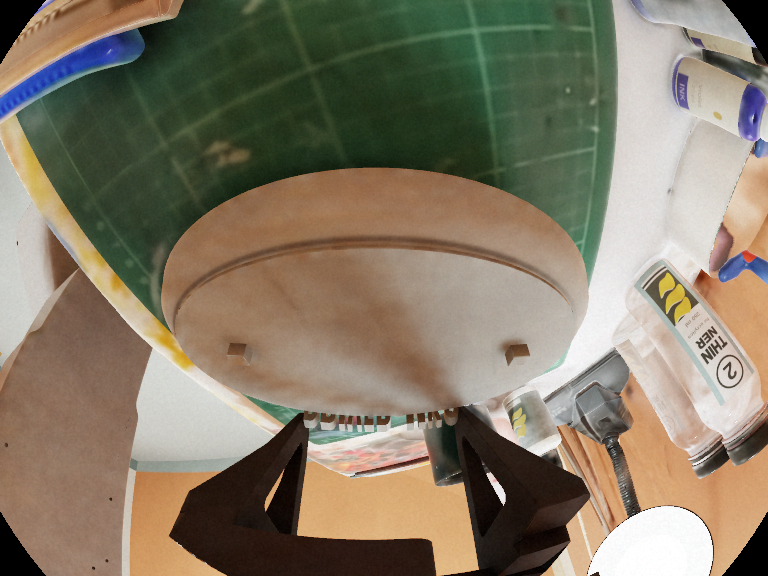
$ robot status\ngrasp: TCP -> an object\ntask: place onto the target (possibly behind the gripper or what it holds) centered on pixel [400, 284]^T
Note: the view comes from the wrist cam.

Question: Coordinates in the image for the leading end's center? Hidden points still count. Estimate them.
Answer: (373, 331)

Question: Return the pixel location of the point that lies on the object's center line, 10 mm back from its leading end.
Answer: (373, 357)

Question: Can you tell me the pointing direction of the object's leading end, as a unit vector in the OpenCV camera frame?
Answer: [-0.02, -0.75, 0.67]

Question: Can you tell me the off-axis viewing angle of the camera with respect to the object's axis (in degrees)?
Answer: 56

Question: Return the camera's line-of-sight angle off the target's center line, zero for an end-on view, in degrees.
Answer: 43

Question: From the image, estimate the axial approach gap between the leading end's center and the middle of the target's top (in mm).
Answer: 25

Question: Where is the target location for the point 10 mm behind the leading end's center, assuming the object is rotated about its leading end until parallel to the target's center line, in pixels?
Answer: (378, 355)

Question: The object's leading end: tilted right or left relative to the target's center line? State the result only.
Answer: Right

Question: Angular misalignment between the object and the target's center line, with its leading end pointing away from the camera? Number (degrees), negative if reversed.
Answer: -4

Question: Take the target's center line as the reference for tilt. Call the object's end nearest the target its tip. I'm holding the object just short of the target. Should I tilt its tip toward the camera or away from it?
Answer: Away from the camera.

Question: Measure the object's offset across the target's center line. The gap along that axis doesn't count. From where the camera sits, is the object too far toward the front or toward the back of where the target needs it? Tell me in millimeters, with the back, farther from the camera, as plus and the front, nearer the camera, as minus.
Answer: -6 mm

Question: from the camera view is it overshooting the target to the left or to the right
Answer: to the left

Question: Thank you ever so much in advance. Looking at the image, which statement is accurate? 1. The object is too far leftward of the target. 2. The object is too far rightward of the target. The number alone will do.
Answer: 1
